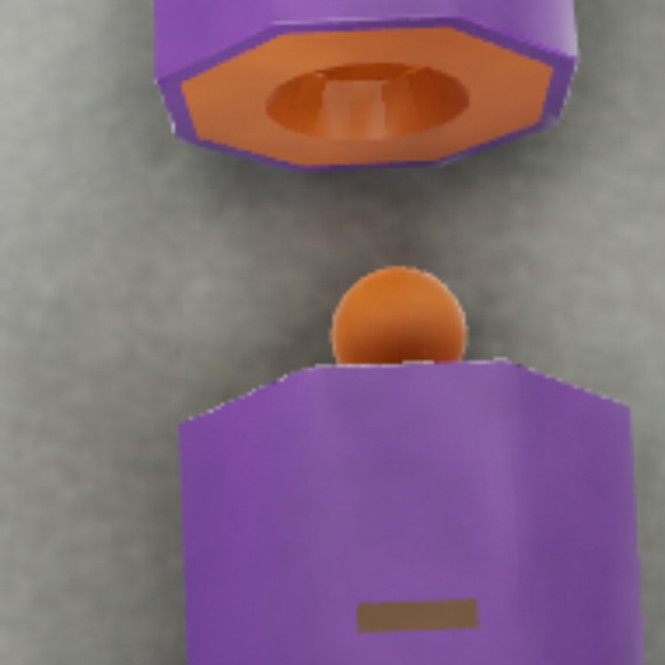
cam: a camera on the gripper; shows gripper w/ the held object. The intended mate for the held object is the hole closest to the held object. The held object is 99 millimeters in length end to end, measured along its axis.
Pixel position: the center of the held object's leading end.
(396, 274)

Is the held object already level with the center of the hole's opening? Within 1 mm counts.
No

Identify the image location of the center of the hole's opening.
(368, 102)

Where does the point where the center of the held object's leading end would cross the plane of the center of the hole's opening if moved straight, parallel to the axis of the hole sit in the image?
(387, 98)

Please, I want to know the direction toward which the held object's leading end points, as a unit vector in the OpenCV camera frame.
[-0.04, -0.94, 0.34]

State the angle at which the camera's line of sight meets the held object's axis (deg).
64°

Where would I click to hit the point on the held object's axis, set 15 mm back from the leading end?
(404, 445)

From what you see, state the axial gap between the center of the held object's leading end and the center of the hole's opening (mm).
15.2 mm

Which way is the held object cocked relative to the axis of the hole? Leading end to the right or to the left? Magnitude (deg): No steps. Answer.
0°

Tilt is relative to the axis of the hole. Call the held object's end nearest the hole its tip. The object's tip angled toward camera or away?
away

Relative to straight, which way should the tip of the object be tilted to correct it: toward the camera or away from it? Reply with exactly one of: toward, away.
toward
